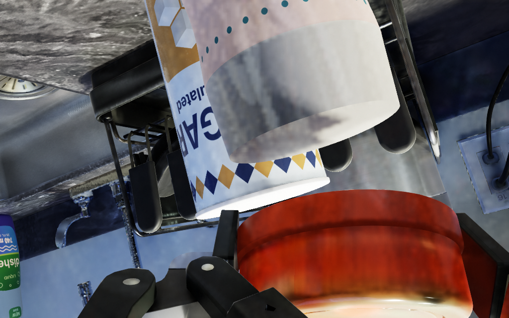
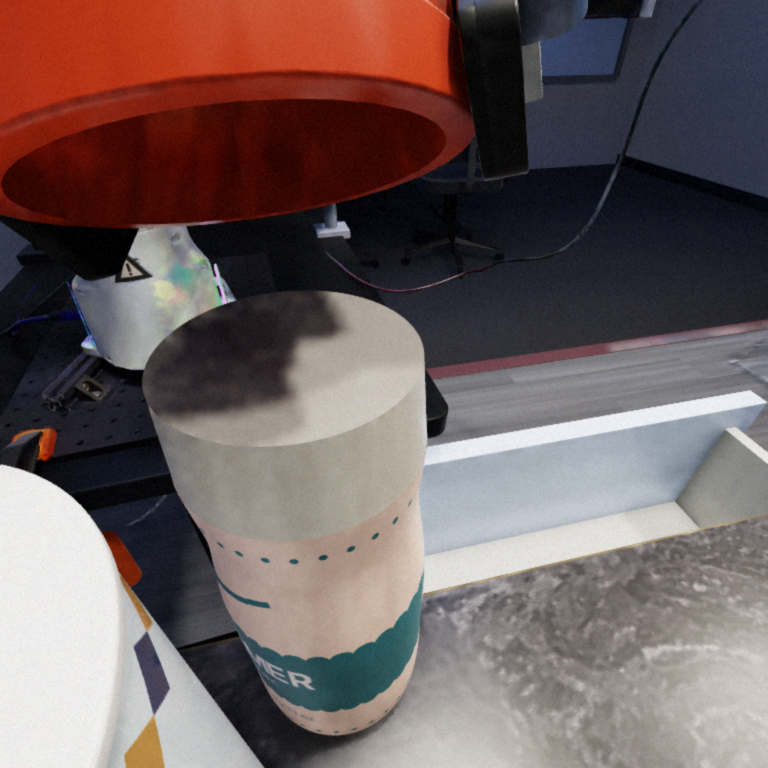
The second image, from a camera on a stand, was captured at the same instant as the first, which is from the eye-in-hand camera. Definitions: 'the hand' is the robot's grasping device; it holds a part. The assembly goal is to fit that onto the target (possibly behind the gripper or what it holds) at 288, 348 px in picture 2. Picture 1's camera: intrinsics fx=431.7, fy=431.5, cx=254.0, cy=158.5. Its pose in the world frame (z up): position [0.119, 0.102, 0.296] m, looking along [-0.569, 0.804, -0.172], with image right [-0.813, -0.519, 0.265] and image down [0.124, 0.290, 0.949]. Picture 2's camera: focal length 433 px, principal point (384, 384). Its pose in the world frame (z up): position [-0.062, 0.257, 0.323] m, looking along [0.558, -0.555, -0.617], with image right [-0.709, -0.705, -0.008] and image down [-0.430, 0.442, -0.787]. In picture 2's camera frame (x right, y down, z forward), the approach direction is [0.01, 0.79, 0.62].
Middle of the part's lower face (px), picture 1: (342, 235)
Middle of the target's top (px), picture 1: (313, 136)
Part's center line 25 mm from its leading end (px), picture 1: (351, 308)
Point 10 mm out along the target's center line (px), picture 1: (321, 163)
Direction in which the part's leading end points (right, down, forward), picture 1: [-0.01, -0.86, 0.52]
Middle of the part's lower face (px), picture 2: (250, 184)
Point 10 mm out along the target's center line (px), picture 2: (282, 310)
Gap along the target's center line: 36.5 mm
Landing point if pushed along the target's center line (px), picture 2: (283, 360)
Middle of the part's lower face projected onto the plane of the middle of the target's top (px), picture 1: (313, 139)

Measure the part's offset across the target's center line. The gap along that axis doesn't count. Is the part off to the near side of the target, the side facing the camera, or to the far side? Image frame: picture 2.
near

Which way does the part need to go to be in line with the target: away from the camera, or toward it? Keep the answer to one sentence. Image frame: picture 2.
It needs to go away from the camera.

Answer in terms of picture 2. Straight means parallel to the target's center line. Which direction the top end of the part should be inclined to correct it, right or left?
It should be inclined to the right.

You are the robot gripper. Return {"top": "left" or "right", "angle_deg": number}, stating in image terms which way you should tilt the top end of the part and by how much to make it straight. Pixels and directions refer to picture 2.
{"top": "right", "angle_deg": 2.7}

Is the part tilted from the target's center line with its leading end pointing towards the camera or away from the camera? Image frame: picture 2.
Towards

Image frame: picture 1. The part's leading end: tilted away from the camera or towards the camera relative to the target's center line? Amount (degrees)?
Away, 23.8°

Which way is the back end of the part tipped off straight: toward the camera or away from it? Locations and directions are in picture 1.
The back end is tipped toward the camera.

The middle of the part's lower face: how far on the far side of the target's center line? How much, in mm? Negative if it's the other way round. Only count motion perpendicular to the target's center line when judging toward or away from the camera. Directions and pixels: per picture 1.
4.8
